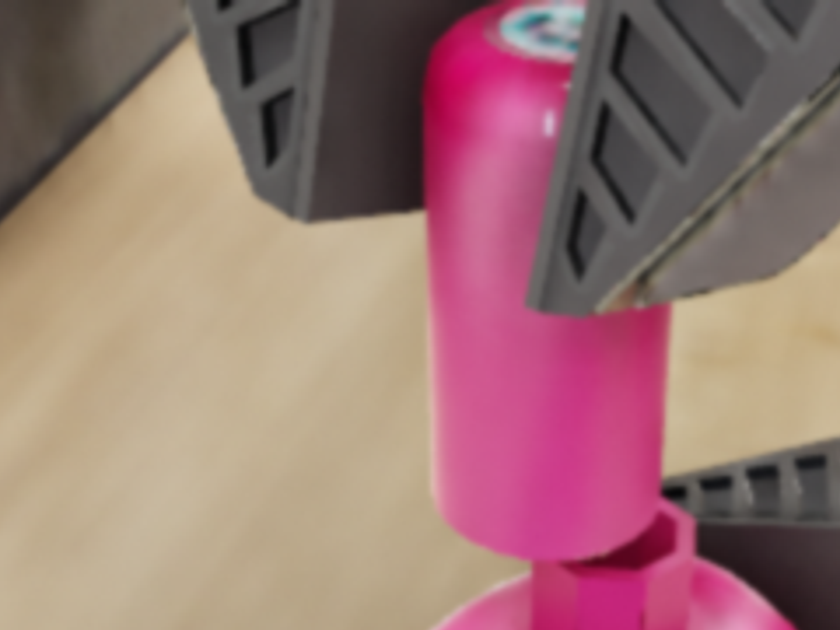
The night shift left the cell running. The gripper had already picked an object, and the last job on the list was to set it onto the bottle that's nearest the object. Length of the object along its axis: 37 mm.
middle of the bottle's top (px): (615, 531)
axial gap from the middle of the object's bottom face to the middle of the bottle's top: 2 mm
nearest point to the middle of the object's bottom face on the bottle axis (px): (616, 514)
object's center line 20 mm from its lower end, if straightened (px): (552, 261)
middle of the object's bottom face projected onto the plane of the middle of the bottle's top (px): (546, 515)

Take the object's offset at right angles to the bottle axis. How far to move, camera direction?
2 mm toward the camera.

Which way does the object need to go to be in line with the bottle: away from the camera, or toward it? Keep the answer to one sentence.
It needs to go toward the camera.
